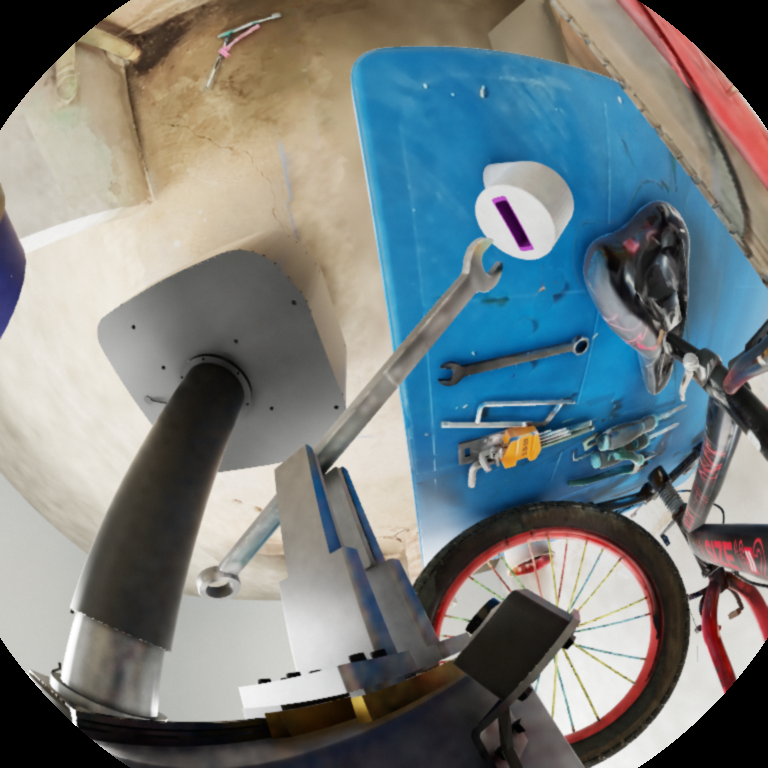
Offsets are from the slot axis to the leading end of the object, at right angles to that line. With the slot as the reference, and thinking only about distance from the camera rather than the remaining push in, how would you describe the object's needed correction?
Further from the camera
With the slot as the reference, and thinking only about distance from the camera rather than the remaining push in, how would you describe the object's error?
Closer to the camera than the target
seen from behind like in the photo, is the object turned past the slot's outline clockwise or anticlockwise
clockwise
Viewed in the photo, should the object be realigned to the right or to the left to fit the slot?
Left
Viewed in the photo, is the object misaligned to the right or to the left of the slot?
Right
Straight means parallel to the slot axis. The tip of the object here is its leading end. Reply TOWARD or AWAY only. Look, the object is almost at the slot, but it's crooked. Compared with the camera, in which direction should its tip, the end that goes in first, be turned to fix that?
AWAY
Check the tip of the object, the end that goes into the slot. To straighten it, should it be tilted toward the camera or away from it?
Away from it
